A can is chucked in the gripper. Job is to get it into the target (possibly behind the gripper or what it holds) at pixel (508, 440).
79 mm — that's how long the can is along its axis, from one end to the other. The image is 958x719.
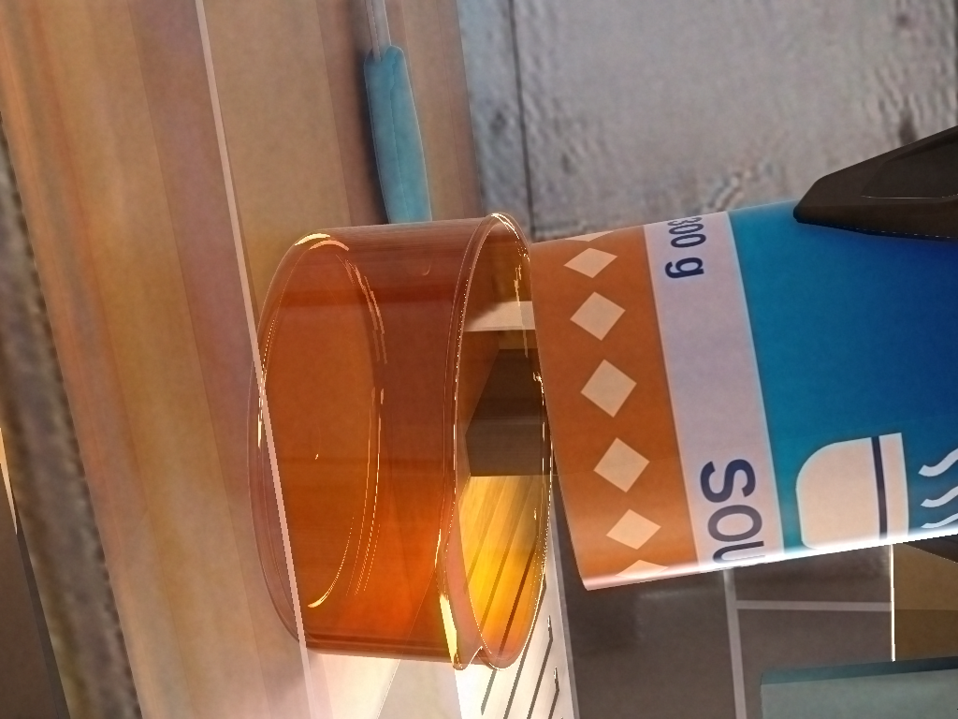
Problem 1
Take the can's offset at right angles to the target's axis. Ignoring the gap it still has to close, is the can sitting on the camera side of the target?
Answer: No

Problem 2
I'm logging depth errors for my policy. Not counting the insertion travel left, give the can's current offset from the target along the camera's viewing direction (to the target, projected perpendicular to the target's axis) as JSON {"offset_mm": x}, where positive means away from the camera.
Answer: {"offset_mm": 3.3}

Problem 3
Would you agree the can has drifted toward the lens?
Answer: No

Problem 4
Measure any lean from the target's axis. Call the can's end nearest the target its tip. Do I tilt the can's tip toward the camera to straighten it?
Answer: No.

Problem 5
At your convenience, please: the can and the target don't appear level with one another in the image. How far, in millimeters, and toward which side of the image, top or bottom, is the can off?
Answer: Toward the top, 4.4 mm

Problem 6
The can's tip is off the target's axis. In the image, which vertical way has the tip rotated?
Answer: Down

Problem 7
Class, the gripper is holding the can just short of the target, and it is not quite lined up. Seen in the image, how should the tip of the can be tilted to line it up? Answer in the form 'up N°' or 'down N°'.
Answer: up 9°

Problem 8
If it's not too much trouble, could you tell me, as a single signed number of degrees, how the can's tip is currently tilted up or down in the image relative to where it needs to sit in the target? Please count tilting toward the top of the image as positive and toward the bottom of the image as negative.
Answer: -9°
